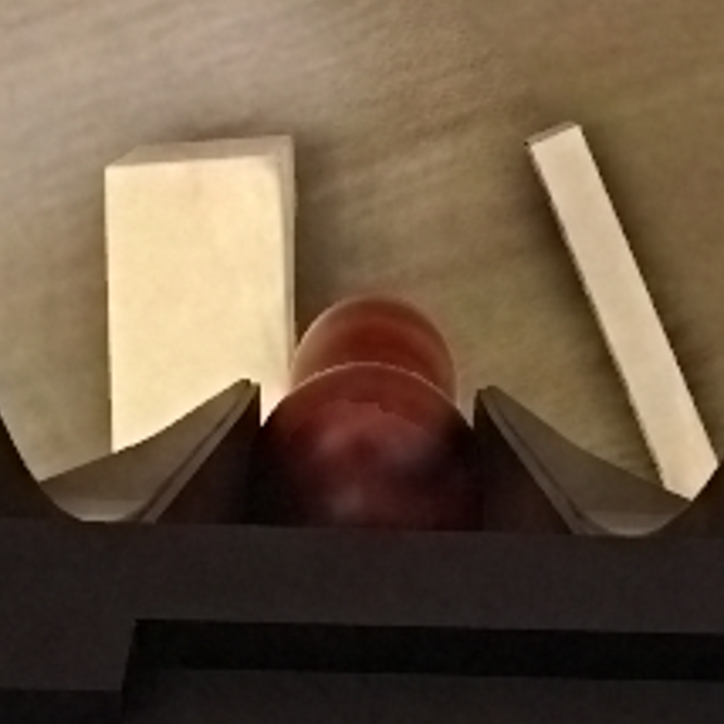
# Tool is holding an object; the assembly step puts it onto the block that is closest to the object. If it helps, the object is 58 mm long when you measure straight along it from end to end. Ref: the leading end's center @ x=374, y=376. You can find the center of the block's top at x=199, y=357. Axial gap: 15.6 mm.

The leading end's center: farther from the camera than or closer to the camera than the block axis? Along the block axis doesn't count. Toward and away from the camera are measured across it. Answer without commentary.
closer

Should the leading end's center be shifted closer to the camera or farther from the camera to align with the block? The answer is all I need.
farther

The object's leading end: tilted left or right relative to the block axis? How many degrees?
1° right

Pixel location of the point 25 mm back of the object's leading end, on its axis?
x=370, y=431

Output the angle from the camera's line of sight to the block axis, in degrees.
17

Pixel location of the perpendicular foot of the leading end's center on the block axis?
x=183, y=387

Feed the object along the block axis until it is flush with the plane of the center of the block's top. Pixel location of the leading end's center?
x=375, y=347
